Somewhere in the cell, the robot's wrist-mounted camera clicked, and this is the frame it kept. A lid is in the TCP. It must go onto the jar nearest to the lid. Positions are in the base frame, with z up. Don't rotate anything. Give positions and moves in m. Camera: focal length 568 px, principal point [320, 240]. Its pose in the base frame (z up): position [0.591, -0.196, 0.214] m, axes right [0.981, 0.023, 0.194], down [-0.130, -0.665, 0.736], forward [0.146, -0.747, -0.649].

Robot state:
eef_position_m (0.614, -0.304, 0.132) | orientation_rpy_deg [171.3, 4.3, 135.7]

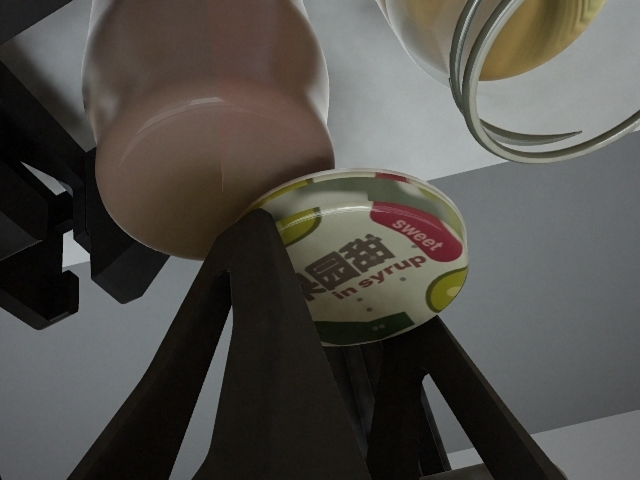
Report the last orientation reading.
[171.3, 4.3, 135.7]
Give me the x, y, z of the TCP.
(0.614, -0.304, 0.132)
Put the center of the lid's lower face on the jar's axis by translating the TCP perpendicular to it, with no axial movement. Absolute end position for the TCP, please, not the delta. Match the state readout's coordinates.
(0.587, -0.286, 0.132)
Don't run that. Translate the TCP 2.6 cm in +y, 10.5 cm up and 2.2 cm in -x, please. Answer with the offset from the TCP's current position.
(-0.022, 0.026, 0.105)
